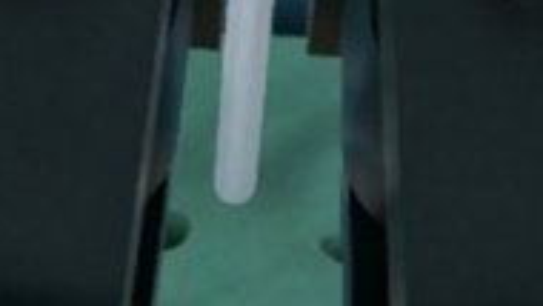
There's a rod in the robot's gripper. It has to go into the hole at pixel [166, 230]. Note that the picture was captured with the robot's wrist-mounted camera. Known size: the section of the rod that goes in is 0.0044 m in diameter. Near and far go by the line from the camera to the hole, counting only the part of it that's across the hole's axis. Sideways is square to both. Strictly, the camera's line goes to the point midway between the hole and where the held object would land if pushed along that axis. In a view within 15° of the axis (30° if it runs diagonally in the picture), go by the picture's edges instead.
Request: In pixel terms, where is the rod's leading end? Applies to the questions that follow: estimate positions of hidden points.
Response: (234, 188)
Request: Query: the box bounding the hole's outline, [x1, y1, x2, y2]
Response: [143, 210, 190, 250]
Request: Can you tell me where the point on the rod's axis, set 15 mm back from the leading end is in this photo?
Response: (240, 117)
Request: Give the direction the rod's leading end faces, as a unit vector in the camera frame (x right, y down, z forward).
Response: [-0.09, 0.53, 0.84]
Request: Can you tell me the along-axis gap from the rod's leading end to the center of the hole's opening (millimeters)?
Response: 3.7
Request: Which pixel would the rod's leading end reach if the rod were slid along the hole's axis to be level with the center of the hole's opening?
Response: (241, 207)
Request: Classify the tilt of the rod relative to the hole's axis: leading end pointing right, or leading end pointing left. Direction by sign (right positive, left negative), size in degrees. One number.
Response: -11
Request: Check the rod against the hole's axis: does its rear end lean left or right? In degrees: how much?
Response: 11° right
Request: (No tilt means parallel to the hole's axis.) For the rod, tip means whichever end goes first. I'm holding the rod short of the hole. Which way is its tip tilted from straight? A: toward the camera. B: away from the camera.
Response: B
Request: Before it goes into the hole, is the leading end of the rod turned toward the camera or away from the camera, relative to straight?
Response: away
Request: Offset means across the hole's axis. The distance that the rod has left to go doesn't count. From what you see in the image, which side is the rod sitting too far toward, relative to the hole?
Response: The right
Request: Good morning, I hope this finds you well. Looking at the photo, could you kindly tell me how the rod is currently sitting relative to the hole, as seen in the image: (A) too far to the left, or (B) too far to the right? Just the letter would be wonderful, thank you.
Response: B
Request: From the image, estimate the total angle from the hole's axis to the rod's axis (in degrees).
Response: 17
